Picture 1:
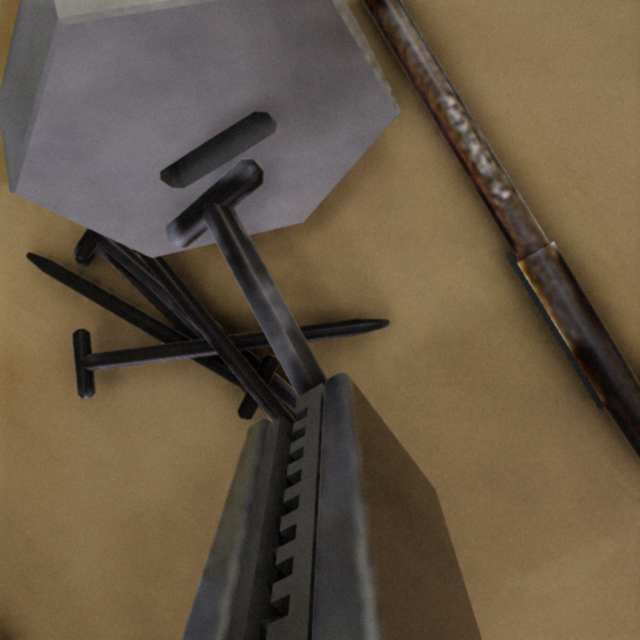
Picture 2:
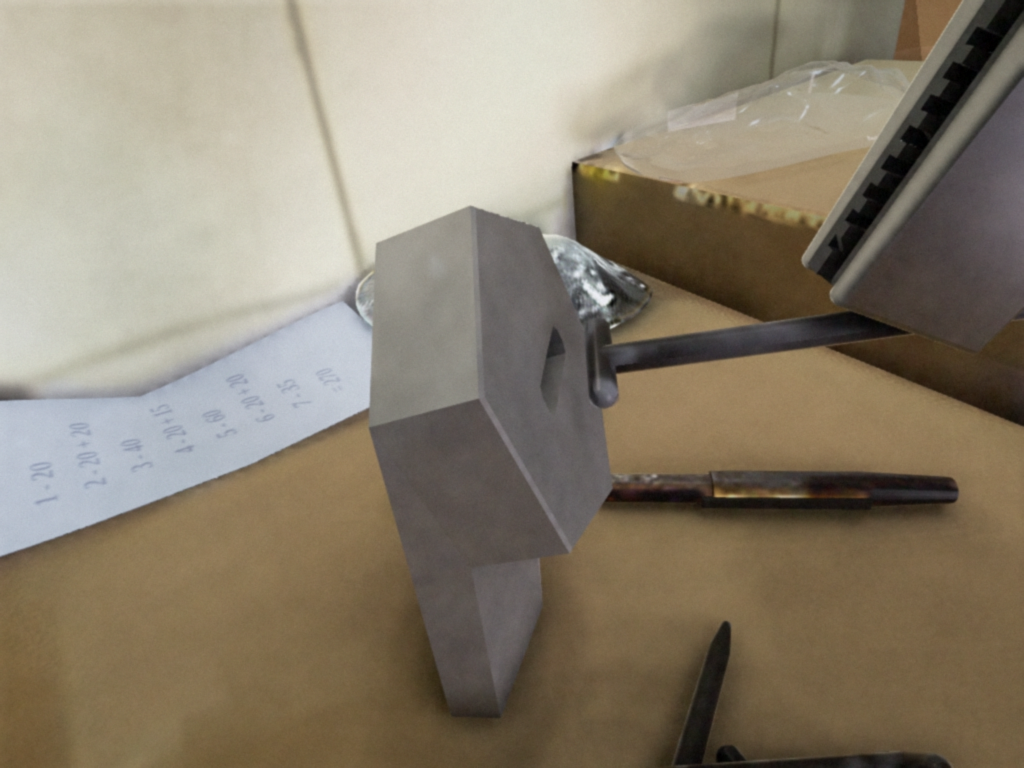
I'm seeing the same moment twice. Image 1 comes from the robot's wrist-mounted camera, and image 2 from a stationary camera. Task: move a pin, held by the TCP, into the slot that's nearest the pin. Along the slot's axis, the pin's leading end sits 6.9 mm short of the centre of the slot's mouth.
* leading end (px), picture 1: (207, 192)
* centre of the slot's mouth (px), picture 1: (217, 151)
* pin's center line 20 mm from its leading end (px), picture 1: (265, 300)
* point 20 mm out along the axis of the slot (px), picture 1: (250, 256)
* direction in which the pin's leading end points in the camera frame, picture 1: [-0.48, -0.86, 0.19]
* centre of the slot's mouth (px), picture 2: (554, 368)
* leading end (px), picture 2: (586, 363)
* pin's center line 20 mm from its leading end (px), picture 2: (709, 346)
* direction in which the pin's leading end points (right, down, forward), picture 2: [-0.98, 0.13, 0.17]
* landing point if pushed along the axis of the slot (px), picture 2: (549, 373)
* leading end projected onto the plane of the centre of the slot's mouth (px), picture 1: (197, 158)
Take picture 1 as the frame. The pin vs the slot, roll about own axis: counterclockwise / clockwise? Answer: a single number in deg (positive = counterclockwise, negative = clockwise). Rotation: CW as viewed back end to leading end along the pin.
9
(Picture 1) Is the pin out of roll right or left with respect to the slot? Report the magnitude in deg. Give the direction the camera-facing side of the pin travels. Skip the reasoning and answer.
9 deg left
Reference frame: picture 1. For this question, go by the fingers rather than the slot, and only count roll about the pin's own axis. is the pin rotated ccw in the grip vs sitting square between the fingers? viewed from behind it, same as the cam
yes
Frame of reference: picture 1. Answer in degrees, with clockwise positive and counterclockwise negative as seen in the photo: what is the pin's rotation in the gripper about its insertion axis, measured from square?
-10°
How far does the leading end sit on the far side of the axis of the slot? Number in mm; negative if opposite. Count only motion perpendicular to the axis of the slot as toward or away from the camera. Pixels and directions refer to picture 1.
0
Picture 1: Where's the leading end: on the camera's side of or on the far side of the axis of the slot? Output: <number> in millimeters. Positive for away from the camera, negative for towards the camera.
0
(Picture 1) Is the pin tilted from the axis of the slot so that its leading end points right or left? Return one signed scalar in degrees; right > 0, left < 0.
-11
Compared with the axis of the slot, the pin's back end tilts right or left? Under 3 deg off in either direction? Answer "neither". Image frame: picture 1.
right
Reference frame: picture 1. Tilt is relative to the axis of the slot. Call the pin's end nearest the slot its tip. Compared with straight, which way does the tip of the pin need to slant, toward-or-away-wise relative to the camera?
Away from the camera
